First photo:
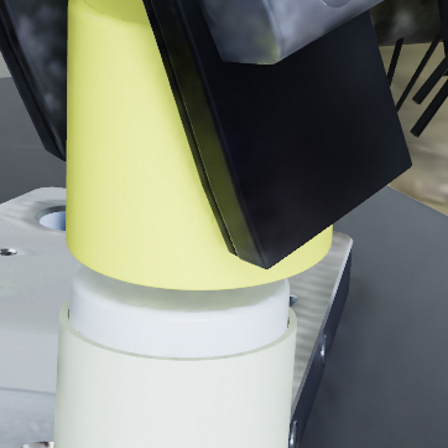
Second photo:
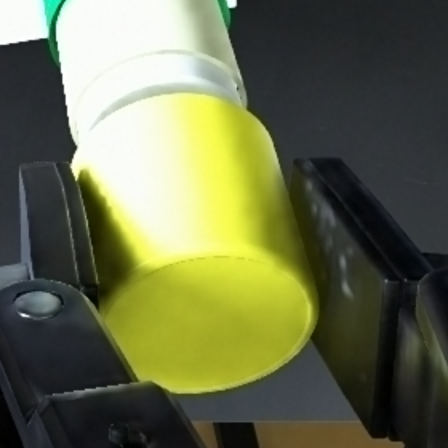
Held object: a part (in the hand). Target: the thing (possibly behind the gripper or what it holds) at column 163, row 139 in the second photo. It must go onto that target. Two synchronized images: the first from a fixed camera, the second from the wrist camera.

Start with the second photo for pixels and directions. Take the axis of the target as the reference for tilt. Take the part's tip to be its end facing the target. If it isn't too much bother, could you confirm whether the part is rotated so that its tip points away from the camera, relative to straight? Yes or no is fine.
Yes

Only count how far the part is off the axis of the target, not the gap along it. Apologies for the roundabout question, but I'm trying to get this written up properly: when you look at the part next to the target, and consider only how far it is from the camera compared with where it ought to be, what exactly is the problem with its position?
It's too far from the camera
